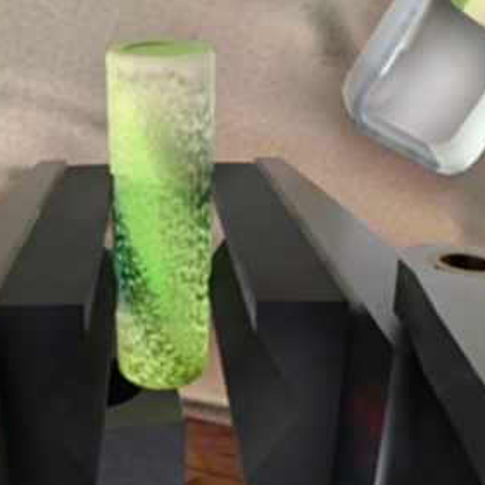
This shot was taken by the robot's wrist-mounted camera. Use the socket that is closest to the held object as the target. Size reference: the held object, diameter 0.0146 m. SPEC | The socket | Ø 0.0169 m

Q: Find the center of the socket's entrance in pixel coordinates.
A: [100, 373]
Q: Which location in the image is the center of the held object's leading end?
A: [163, 365]
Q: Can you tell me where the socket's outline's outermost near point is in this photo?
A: [100, 408]
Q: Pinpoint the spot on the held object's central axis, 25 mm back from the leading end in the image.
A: [162, 226]
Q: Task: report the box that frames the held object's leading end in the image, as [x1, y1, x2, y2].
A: [118, 341, 208, 391]
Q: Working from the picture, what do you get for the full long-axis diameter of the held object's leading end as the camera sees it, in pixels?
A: 89
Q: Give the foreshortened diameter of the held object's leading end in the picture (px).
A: 50
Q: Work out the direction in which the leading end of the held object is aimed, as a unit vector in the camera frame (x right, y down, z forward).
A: [0.02, 0.81, 0.58]
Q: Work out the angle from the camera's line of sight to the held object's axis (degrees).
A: 56
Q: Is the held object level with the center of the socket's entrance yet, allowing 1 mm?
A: No
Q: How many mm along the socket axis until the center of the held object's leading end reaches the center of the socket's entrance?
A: 6.7 mm
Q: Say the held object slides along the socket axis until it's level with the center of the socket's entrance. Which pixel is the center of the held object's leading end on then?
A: [163, 394]
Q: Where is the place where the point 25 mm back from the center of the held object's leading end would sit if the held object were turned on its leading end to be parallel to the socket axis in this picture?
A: [162, 238]
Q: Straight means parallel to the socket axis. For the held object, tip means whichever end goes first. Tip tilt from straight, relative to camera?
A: 8° toward the camera.
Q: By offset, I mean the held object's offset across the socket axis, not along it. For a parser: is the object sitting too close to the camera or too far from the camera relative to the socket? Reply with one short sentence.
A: It is too close to the camera.
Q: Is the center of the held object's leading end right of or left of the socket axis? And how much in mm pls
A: 10.8 mm right
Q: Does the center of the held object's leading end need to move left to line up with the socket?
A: Yes
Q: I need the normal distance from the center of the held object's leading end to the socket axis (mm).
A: 12.2
